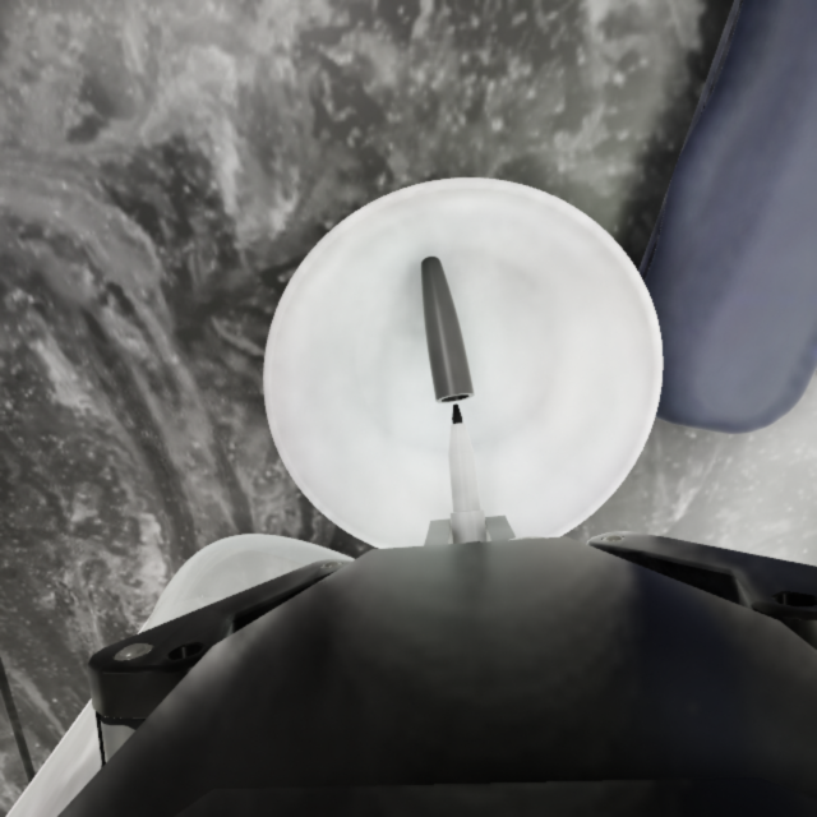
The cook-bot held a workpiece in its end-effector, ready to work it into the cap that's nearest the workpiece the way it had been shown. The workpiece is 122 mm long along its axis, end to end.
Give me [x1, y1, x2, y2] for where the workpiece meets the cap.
[400, 370, 530, 500]
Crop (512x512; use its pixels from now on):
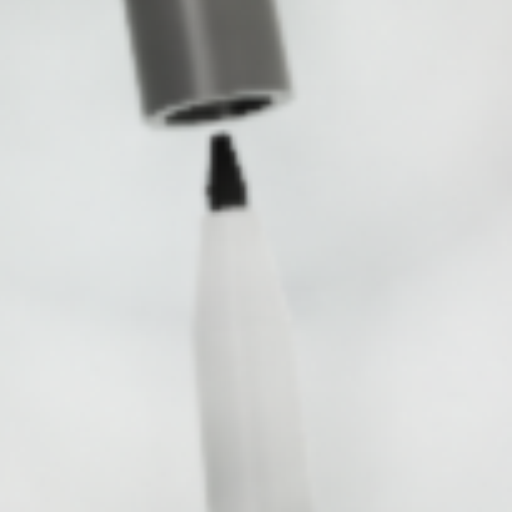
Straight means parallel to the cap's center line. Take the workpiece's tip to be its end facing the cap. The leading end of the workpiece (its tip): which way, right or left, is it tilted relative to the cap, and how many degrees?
Right, 4°
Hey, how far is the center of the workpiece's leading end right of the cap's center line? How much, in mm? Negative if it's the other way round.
-0.2
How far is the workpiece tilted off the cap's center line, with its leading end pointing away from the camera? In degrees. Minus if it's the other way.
1
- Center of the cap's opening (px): (219, 110)
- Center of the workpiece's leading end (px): (220, 130)
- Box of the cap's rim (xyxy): [163, 96, 274, 124]
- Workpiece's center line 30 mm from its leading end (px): (259, 493)
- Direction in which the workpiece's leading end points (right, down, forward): [-0.09, -0.98, 0.18]
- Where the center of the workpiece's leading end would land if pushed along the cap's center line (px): (216, 110)
